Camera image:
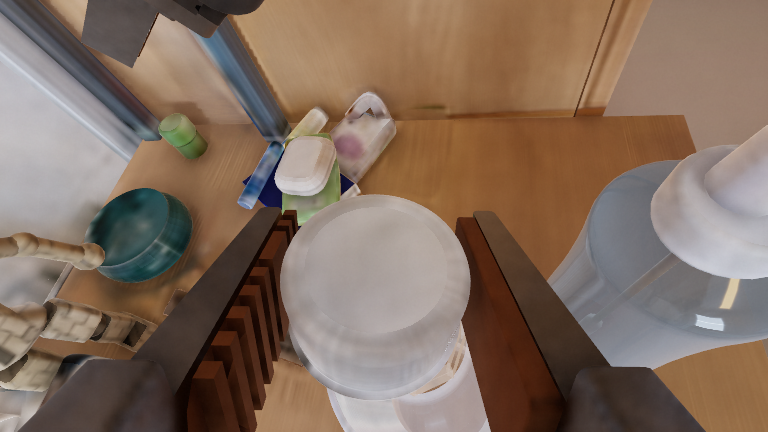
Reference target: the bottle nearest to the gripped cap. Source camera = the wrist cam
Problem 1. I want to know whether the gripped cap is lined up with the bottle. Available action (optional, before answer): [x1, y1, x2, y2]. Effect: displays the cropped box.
[280, 122, 590, 432]
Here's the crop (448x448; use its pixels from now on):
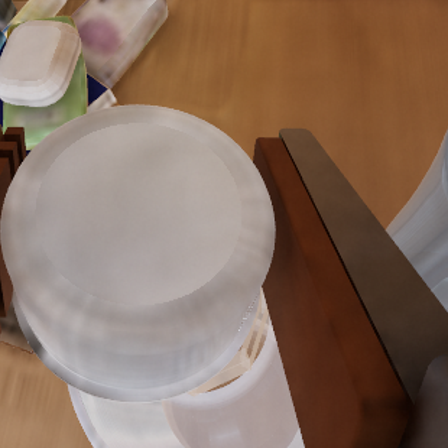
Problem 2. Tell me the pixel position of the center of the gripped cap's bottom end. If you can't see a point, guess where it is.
(136,271)
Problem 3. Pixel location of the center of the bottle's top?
(181,293)
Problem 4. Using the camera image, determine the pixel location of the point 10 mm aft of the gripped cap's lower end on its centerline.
(138,234)
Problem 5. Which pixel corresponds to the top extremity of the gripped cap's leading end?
(138,169)
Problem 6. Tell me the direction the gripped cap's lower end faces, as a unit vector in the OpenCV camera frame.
[-0.04, 0.60, 0.80]
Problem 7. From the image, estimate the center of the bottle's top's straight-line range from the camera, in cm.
7.8 cm
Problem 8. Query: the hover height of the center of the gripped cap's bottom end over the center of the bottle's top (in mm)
11.1
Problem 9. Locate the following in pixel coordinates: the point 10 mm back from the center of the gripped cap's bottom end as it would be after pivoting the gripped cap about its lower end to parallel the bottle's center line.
(118,245)
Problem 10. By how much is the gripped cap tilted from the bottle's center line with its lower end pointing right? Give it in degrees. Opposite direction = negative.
-12
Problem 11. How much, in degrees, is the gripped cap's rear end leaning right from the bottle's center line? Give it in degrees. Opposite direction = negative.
12
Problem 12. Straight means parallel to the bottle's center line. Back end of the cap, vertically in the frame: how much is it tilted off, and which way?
7°, up
